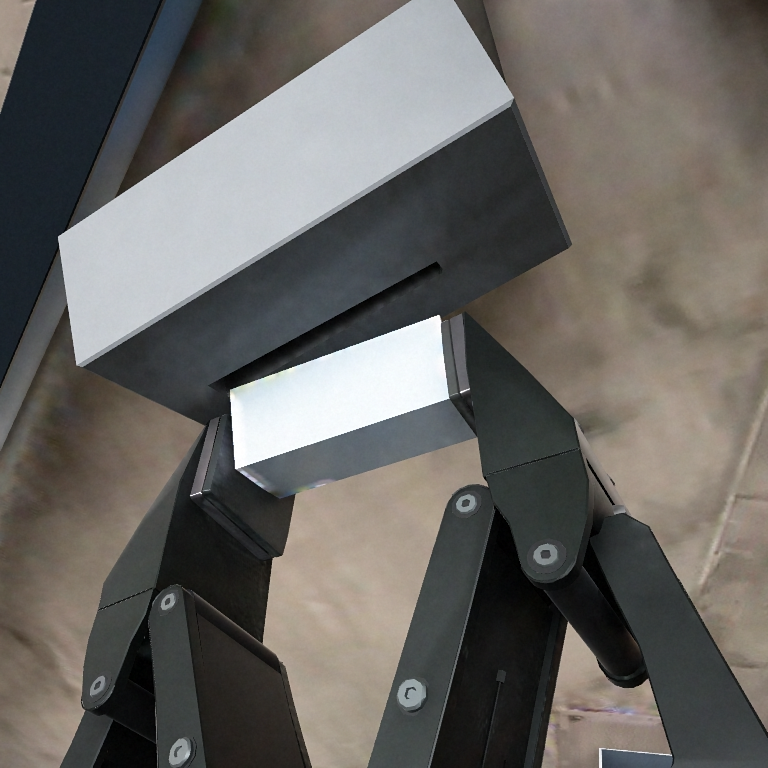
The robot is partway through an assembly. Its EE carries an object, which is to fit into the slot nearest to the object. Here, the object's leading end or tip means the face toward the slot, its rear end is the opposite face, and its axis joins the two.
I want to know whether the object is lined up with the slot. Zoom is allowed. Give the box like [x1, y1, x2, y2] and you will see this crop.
[50, 170, 460, 580]
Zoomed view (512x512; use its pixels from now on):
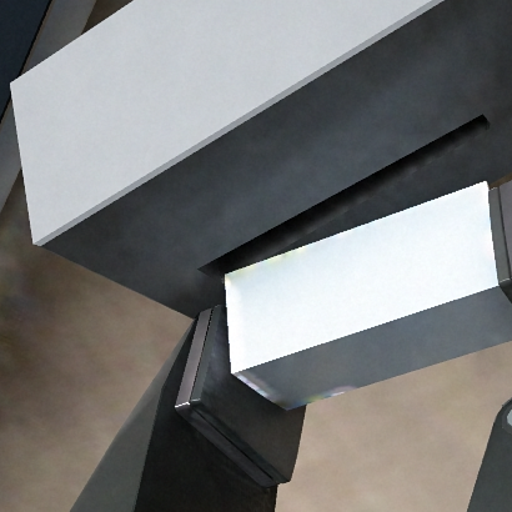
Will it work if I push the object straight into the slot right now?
No. Swing the object's rear end 11.2° to the right and 2.1° away from the viewer, pivoting on its leading end. Then slide it straight in.
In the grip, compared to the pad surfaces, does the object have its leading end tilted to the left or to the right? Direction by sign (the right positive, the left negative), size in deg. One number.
+1.2
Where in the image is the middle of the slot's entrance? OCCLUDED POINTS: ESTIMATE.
(340, 199)
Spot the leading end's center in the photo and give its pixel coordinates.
(350, 230)
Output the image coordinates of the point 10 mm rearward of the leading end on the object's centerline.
(355, 283)
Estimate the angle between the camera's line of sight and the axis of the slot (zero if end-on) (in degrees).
56.1
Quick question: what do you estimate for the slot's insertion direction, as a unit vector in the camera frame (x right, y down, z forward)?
[-0.31, -0.82, 0.48]
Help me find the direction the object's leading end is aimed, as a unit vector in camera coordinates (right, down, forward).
[-0.12, -0.85, 0.51]
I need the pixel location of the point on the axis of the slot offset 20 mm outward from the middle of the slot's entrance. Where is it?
(377, 303)
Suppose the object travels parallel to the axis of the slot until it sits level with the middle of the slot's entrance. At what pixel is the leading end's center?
(341, 205)
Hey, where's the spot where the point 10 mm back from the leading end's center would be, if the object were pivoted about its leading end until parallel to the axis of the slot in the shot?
(368, 281)
